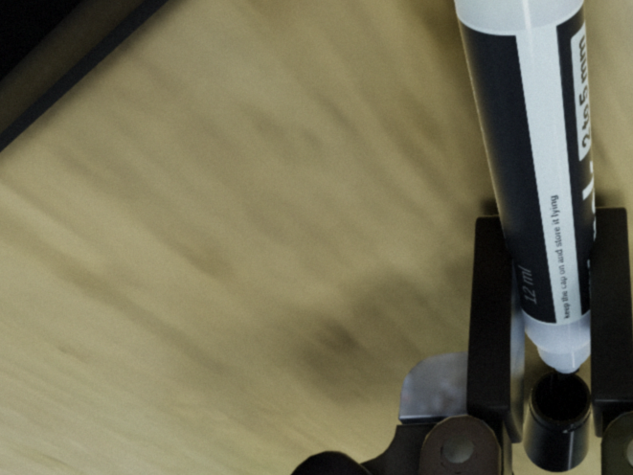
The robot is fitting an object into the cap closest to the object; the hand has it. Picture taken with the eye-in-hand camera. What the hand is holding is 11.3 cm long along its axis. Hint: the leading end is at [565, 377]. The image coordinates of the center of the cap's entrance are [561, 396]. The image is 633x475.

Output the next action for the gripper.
Tilt the object's tail end 8° right, pivoting on its leading end. Move the object 3.1 mm away from the camera. Then guide it straight in.
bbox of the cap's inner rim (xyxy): [535, 373, 586, 420]
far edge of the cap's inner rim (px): [563, 373]
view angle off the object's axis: 31°
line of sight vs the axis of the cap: 29°
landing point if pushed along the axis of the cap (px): [561, 408]
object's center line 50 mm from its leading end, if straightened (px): [581, 233]
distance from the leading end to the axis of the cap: 3.1 mm
